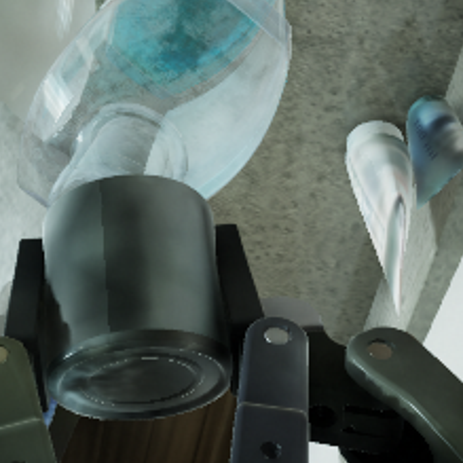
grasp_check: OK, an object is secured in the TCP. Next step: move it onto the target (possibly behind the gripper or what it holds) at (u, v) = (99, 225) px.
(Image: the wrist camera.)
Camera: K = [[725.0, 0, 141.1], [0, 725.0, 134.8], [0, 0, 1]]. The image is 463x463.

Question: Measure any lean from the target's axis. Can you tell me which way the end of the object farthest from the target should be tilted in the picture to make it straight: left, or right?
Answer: Left

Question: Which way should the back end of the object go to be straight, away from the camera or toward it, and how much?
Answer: Toward the camera, 16 degrees.

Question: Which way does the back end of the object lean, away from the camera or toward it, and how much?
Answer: Away from the camera, 16 degrees.

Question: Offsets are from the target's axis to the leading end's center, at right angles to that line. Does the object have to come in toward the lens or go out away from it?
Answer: out

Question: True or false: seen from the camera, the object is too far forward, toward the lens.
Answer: True

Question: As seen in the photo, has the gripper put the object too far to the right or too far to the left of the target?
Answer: It has put it too far to the right.

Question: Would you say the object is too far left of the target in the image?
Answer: No

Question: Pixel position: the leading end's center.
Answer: x=128, y=225

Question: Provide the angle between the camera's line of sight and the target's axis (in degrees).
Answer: 37

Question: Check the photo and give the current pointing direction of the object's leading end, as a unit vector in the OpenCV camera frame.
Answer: [-0.08, -0.74, 0.67]

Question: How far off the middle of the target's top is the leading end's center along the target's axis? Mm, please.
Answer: 30 mm

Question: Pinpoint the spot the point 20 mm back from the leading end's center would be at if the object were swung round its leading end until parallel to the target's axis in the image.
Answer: x=110, y=273

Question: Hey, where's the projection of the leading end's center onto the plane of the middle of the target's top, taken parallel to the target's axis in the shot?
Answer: x=149, y=167
